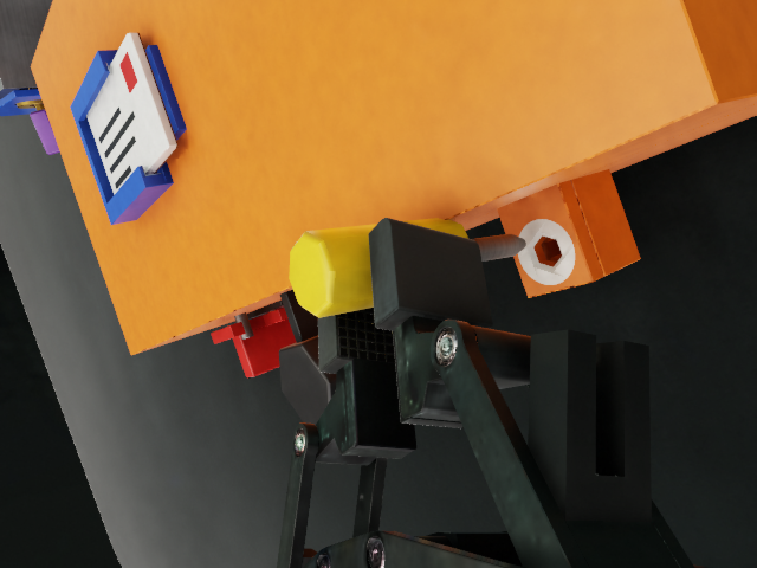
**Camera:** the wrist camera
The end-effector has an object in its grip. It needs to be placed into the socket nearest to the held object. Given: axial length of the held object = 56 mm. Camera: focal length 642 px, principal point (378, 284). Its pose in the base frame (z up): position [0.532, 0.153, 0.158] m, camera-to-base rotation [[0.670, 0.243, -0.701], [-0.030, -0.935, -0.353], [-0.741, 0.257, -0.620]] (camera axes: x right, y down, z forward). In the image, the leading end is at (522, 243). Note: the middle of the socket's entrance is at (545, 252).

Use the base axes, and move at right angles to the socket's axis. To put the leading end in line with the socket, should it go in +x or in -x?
+x

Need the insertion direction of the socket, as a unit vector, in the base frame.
[0.00, 0.00, -1.00]

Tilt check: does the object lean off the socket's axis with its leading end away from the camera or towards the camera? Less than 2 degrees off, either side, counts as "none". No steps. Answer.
none

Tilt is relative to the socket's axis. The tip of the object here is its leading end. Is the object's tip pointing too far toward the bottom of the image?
Yes

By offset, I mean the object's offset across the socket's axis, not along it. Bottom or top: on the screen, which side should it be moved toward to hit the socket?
bottom

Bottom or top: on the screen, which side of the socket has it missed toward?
top

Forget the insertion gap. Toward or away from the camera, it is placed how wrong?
Too far away from the camera

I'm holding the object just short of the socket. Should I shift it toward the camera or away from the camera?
I should shift it toward the camera.

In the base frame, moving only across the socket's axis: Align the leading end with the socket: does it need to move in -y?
Yes

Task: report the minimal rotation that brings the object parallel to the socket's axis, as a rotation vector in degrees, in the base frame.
[6, 5, 0]
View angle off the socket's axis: 37 degrees
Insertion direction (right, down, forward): [0.74, -0.26, 0.62]
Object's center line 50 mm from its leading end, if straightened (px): (350, 305)
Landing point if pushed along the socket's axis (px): (528, 241)
